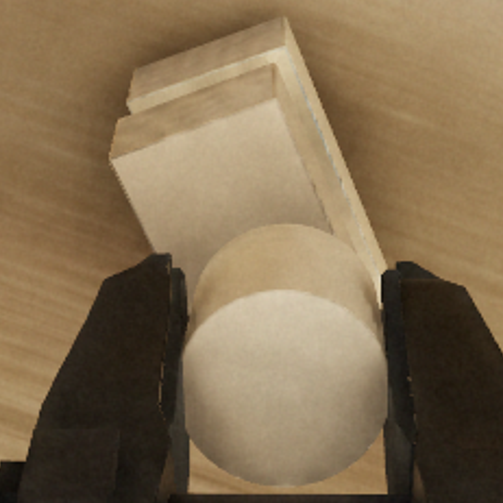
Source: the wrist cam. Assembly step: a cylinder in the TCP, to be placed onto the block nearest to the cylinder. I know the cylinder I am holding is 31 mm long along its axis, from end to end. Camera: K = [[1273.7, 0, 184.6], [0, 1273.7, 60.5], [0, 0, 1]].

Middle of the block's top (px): [259, 277]
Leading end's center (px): [285, 309]
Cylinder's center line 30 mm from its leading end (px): [284, 386]
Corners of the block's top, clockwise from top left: [105, 158], [277, 96], [402, 389], [243, 437]
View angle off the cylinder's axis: 20 degrees
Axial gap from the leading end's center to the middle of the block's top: 13 mm
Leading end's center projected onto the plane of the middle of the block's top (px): [284, 263]
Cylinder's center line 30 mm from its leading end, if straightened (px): [288, 432]
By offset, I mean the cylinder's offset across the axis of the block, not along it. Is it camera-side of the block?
Yes.
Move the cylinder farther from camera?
Yes
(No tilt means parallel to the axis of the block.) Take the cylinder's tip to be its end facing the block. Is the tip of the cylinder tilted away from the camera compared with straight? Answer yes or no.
yes
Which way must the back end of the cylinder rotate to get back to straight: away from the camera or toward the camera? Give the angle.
Away from the camera, 14°
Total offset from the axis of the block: 5 mm
